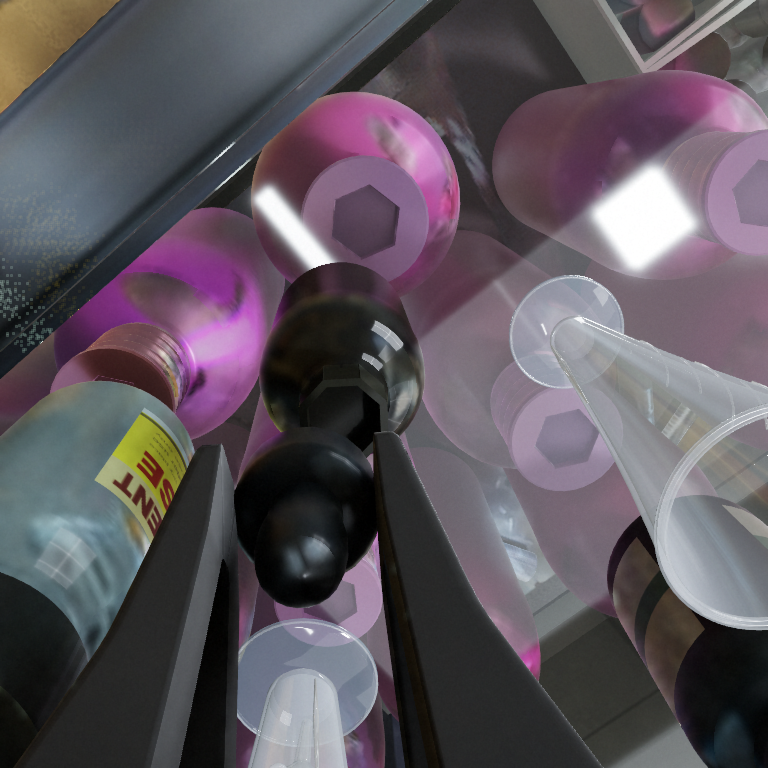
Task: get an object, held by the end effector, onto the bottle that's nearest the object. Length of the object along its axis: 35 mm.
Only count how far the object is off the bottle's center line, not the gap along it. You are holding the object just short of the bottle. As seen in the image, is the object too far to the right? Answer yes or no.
No

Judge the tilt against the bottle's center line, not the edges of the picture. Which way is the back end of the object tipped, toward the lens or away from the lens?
Toward the lens

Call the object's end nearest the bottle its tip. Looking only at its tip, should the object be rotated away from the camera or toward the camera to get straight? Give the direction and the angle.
Toward the camera, 9°

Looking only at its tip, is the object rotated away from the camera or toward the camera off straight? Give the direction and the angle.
Away from the camera, 9°

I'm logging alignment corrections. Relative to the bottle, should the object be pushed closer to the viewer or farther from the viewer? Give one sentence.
It should be pushed closer to the viewer.

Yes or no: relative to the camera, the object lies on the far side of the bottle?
Yes

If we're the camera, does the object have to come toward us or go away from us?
toward us
